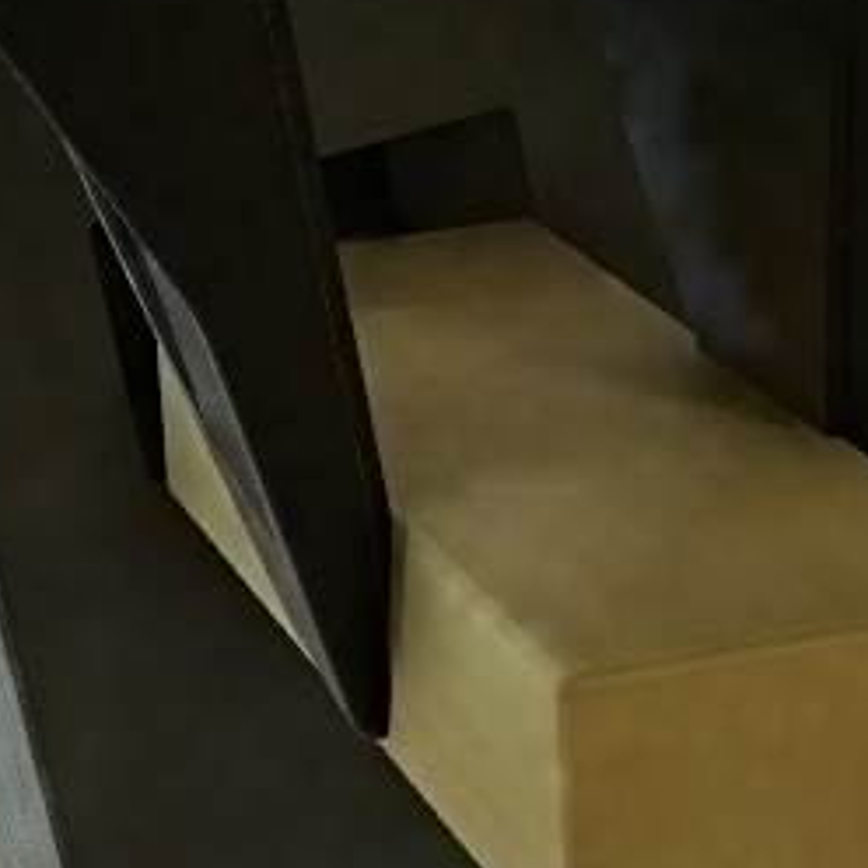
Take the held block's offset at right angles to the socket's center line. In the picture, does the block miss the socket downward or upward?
It misses downward in the picture.
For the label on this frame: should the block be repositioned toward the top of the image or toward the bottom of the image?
Top
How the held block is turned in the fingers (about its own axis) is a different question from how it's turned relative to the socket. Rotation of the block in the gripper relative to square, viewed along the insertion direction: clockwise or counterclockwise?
Clockwise
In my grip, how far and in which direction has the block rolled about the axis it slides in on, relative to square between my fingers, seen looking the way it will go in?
8° clockwise
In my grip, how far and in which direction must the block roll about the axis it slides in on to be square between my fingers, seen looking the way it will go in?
8° counterclockwise
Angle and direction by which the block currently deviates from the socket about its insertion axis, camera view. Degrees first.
9° clockwise
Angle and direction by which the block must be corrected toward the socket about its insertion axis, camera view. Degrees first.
9° counterclockwise
